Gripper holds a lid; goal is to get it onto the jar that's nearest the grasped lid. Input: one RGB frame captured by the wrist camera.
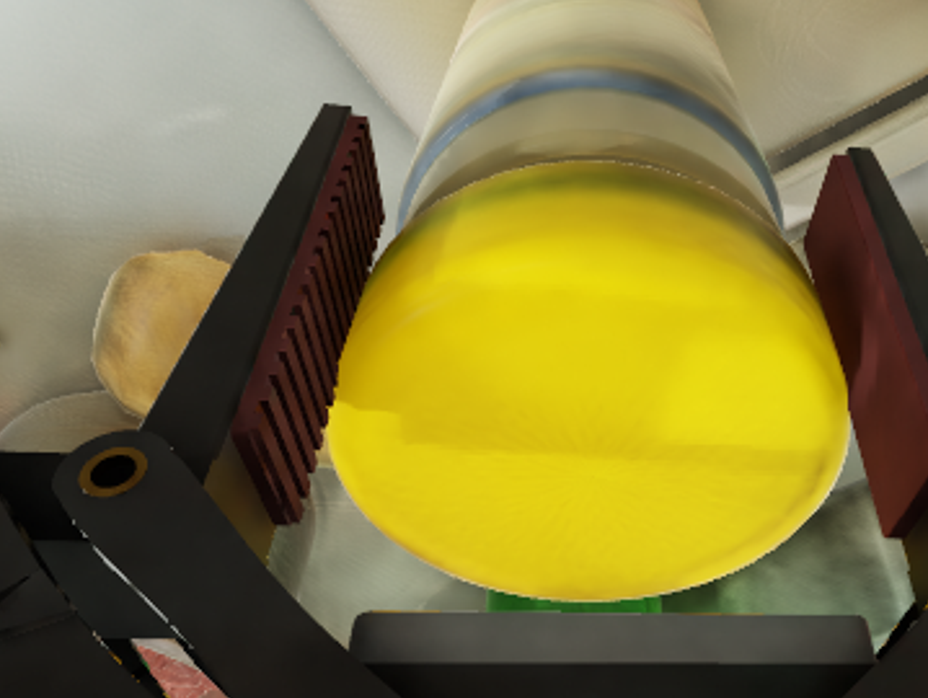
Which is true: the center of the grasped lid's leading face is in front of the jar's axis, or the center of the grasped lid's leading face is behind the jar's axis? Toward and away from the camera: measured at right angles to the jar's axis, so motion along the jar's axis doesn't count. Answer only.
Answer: Behind
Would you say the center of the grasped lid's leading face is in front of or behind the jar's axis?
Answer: Behind
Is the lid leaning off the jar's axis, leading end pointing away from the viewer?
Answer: No
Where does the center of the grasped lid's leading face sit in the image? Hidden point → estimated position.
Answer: [594, 370]
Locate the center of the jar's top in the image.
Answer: [595, 338]
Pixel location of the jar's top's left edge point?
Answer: [385, 342]
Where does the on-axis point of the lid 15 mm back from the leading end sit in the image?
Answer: [594, 424]
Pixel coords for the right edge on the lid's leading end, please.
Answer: [819, 367]
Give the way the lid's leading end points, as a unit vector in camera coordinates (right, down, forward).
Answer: [-0.05, -0.71, 0.70]
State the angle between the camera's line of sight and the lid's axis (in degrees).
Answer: 43°
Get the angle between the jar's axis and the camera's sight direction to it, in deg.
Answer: 36°
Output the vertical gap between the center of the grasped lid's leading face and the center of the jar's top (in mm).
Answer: 9.0 mm
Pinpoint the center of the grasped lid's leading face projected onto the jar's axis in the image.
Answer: [596, 365]
